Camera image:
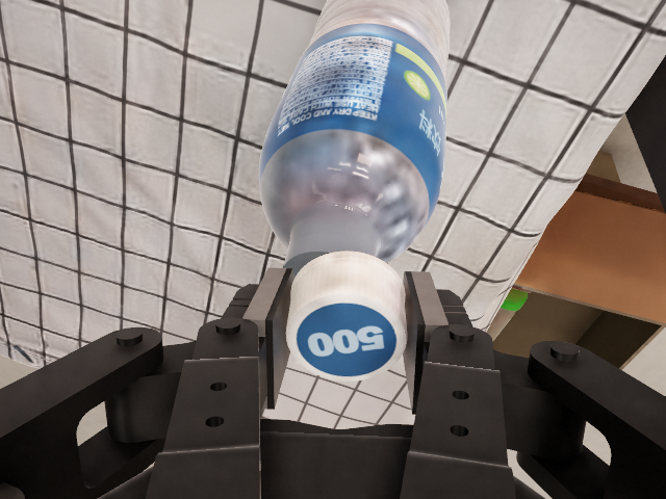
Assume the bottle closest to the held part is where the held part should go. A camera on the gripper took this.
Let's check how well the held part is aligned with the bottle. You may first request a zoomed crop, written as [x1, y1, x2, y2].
[210, 220, 440, 450]
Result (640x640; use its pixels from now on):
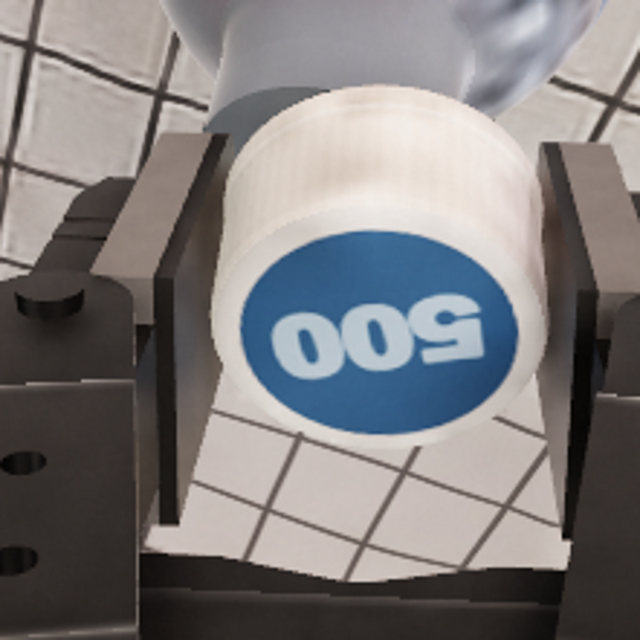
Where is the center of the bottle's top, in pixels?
(316,176)
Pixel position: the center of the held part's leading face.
(383,215)
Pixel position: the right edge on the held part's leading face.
(539,240)
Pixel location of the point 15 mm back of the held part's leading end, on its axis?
(379,321)
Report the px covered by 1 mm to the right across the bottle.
9.8
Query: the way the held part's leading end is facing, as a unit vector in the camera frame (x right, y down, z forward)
[0.04, -0.56, 0.82]
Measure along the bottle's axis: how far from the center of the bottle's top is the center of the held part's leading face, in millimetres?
6 mm
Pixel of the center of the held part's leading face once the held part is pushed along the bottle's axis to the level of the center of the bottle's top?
(391,171)
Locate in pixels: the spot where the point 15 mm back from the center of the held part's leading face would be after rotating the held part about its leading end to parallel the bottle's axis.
(359,337)
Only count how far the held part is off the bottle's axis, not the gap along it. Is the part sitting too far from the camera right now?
No
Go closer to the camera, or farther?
Farther.
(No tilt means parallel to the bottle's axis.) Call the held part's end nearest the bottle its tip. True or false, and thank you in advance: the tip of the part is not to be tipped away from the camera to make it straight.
True
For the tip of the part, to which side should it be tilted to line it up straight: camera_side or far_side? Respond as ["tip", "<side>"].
["tip", "camera_side"]
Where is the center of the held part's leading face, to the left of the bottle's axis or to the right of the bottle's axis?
right
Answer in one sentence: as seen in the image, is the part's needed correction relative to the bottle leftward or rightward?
Its needed correction is leftward.
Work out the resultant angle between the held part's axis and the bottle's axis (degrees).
11°
